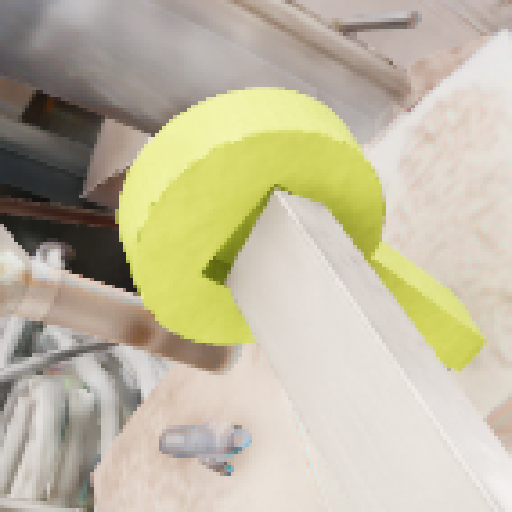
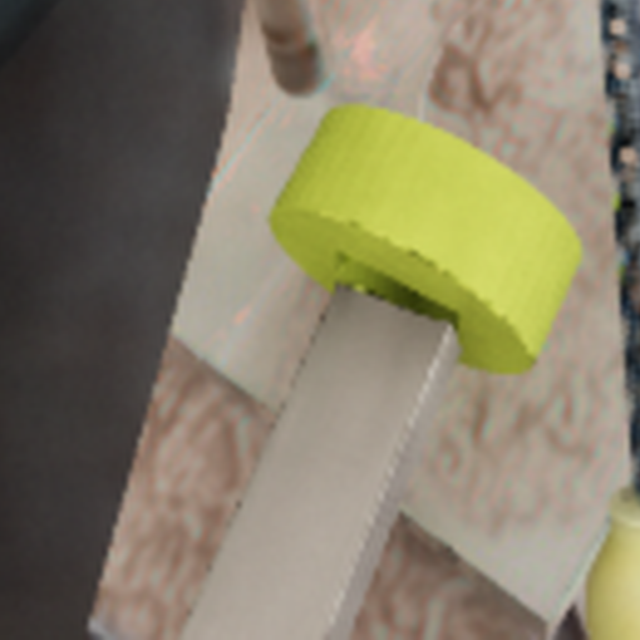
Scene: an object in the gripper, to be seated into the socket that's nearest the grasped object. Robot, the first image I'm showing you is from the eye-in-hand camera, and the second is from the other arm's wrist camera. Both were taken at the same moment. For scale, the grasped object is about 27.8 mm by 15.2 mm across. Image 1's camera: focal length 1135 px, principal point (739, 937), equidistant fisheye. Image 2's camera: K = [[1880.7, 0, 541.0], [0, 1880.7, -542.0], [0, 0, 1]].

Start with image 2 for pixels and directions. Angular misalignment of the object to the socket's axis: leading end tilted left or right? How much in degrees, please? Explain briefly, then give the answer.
Leading end at (399, 316)
50 mm back along its center line: (298, 556)
If it were straight, that would be at (282, 549)
The difference has a component of 17.3 px right
At about 5.0 px/mm, that's 17.3 / 5.0 = 3.5 mm
Its tail end leans asin(3.5 / 50) = 4° that way, so its leading end points left
So: 4° left
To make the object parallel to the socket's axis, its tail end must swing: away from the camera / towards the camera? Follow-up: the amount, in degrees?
2° away
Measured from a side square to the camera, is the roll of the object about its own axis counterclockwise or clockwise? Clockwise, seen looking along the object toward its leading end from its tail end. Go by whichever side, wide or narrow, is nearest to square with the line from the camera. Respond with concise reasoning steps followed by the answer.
Across its leading end, its midline runs from (343, 295) to (457, 337)
Square to the camera, that would run from (342, 288) to (457, 343)
So it's rolled about 18° counterclockwise
So: counterclockwise
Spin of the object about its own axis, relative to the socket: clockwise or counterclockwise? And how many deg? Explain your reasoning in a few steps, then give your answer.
Across its leading end, its midline runs from (343, 295) to (457, 337)
Matched to the socket, that would run from (341, 290) to (458, 341)
So it's rolled about 11° counterclockwise
So: 11° counterclockwise
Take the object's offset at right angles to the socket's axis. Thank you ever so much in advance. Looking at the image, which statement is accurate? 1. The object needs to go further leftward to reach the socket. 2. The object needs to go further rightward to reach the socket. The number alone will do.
1
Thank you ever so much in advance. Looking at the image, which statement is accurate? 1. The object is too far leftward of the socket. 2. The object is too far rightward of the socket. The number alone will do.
2
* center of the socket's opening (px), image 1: (262, 242)
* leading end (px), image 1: (273, 243)
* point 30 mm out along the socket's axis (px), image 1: (292, 304)
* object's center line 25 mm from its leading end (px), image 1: (302, 288)
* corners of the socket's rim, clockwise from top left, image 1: (275, 182), (326, 211), (250, 298), (198, 274)
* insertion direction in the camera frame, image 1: [-0.49, -0.85, 0.21]
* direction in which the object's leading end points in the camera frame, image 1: [-0.53, -0.81, 0.26]
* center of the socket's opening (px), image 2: (397, 293)
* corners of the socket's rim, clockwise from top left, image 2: (335, 248), (460, 314), (458, 337), (338, 273)
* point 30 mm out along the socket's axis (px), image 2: (330, 427)
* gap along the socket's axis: 3.8 mm
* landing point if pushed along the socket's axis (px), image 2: (407, 299)
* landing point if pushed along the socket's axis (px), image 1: (270, 235)
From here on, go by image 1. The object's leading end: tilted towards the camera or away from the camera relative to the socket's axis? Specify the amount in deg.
3° away
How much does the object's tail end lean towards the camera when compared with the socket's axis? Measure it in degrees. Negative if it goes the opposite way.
3
